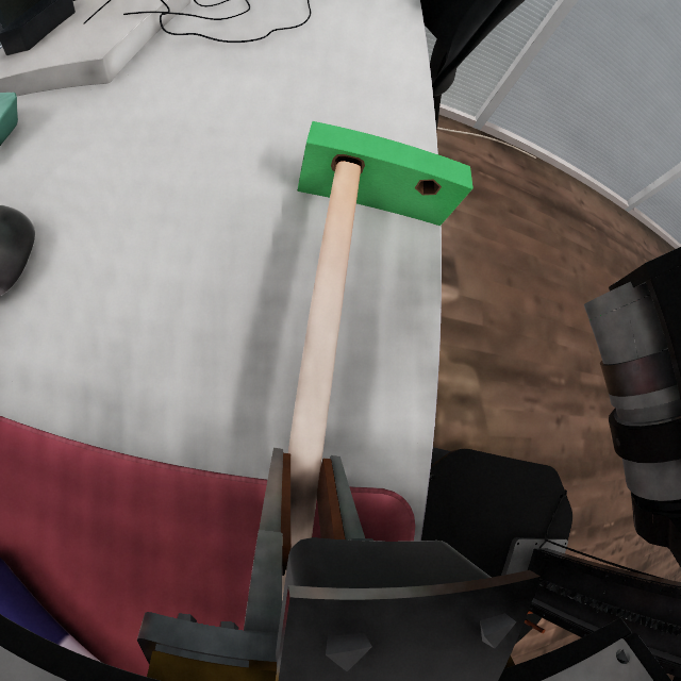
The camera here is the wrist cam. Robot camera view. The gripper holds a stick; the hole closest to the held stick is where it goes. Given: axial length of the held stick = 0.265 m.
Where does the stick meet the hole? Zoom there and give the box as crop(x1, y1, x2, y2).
crop(280, 120, 390, 230)
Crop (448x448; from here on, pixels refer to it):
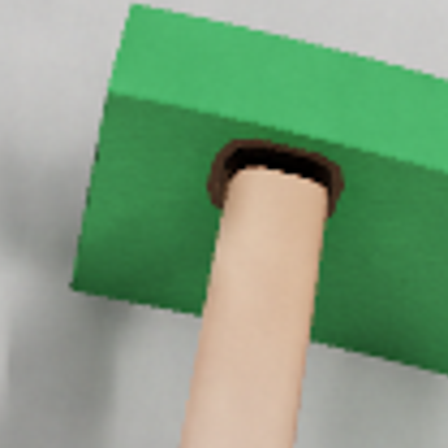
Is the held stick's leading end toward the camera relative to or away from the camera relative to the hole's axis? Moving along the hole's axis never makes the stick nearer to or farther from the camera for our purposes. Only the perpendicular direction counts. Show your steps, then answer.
Leading end at x=275, y=202, hole at x=274, y=185
Gap along the axis ≈ 6.0 mm
Pushed straight in, it lands at x=280, y=171
Its miss has a component of 13.9 px toward the camera
Scale that way ≈ 4.94 px/mm
Offset = 13.9 / 4.94 = 2.8 mm
Final answer: toward
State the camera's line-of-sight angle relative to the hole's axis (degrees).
46
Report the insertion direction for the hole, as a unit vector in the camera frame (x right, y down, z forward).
[0.11, -0.96, 0.27]
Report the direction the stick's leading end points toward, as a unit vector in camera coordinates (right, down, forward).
[0.12, -0.95, 0.29]
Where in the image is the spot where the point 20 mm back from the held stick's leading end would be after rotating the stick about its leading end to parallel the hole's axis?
x=259, y=312
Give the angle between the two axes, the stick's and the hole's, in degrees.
2
